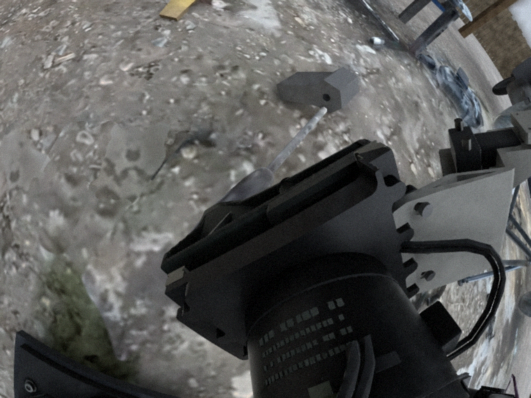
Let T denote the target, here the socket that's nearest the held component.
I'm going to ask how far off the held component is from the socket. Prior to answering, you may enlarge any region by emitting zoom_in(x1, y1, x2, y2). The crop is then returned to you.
zoom_in(250, 60, 350, 160)
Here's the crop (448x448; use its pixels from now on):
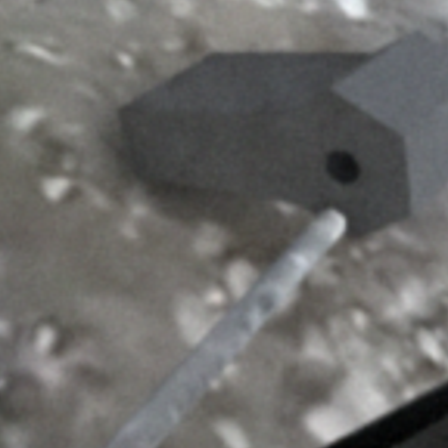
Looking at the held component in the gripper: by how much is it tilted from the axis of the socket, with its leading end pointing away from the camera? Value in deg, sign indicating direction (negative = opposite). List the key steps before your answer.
If it were straight, the held component would be seen about 40° from end-on
It's seen about 33° from end-on
Its rear end leans 40 - 33 = 7° closer to the camera, so its leading end points farther from the camera
Answer: 7
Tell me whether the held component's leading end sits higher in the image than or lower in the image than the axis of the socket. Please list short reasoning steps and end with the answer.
Leading end at [332, 222], socket at [342, 167]
Gap along the axis ≈ 9.9 mm
Pushed straight in, it lands at [348, 208]
Its miss has a component of 34.6 px down in the image
Scale that way ≈ 3.53 px/mm
Offset = 34.6 / 3.53 = 9.8 mm
Answer: Lower
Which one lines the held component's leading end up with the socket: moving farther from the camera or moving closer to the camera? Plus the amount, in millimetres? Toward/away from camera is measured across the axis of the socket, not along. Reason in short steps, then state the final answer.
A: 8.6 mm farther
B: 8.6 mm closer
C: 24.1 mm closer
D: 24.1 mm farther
Leading end at [332, 222], socket at [342, 167]
Gap along the axis ≈ 9.9 mm
Pushed straight in, it lands at [348, 208]
Its miss has a component of 23.0 px farther from the camera
Scale that way ≈ 2.67 px/mm
Offset = 23.0 / 2.67 = 8.6 mm
Answer: B
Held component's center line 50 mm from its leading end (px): [257, 301]
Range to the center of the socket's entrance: 31.5 cm
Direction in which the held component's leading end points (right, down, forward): [0.54, -0.66, 0.53]
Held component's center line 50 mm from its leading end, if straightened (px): [237, 307]
